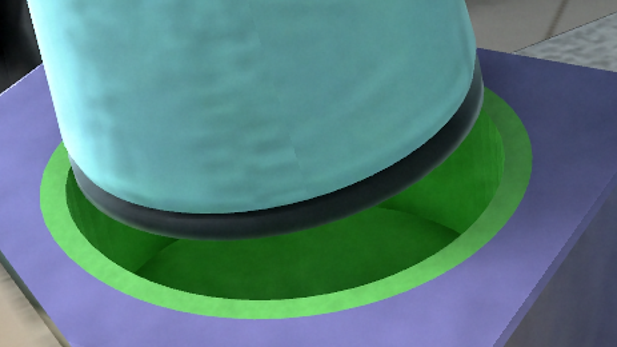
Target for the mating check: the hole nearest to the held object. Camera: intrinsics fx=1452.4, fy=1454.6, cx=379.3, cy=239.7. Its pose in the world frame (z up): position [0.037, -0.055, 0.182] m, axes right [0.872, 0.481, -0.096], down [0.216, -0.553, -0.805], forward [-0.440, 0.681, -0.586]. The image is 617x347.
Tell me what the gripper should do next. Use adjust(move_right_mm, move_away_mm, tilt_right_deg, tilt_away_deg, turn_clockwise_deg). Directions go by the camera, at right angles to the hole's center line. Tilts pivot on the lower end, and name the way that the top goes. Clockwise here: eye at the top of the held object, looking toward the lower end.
adjust(0.1, -7.6, 6, -2, 0)
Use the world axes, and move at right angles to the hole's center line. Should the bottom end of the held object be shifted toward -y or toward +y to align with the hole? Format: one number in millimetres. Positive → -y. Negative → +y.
6.0
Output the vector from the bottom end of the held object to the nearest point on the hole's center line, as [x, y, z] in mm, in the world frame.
[4.6, -6.0, 0.0]
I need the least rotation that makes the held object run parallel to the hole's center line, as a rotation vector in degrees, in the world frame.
[-2, 6, 0]
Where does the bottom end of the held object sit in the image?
(272, 121)
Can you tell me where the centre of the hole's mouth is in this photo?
(279, 165)
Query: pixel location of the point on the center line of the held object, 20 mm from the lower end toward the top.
(241, 16)
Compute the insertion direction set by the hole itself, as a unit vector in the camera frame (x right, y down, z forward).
[0.10, 0.80, 0.59]
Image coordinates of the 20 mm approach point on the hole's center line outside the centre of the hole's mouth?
(262, 60)
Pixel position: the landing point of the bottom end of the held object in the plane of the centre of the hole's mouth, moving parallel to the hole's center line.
(275, 142)
